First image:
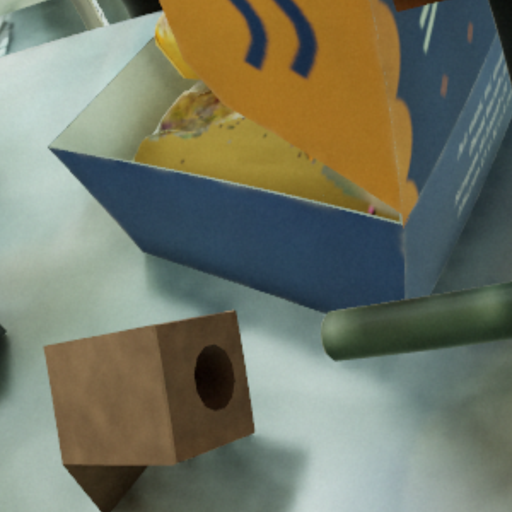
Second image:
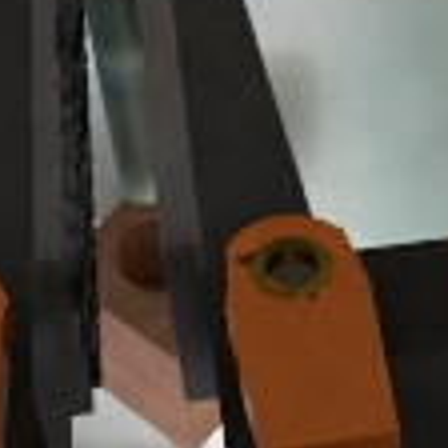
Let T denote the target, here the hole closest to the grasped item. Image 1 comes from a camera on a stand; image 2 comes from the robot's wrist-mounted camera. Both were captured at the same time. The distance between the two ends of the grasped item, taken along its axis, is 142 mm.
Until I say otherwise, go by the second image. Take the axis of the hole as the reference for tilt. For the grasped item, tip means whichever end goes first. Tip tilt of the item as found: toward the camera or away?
As found, the tip is tilted 4.3° toward the camera.
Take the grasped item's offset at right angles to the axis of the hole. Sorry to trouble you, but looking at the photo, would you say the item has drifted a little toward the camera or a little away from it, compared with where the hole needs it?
toward
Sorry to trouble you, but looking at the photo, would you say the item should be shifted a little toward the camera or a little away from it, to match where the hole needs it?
away
